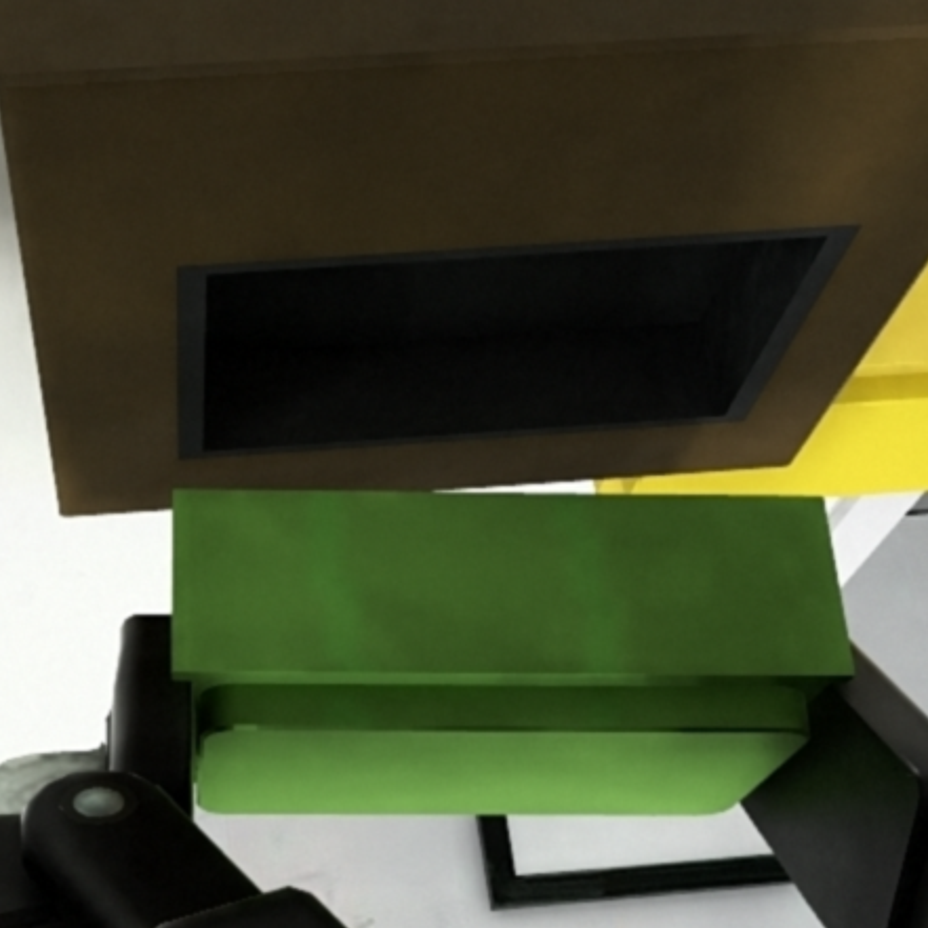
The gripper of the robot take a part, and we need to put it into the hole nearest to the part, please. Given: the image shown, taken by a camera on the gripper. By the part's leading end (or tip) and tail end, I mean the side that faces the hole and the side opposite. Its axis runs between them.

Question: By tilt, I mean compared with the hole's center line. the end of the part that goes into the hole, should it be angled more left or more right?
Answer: left

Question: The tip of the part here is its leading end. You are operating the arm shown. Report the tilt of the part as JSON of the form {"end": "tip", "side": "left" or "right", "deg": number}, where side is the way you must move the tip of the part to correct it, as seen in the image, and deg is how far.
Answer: {"end": "tip", "side": "left", "deg": 5}

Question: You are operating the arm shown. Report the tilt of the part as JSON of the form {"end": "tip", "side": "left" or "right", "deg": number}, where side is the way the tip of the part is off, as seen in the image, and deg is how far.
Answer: {"end": "tip", "side": "right", "deg": 5}

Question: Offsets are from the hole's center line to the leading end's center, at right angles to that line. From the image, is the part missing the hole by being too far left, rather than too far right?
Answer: Yes

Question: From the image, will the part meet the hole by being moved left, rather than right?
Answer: No

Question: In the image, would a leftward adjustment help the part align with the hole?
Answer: No

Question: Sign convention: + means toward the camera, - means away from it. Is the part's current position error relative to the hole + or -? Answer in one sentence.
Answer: The error is -.
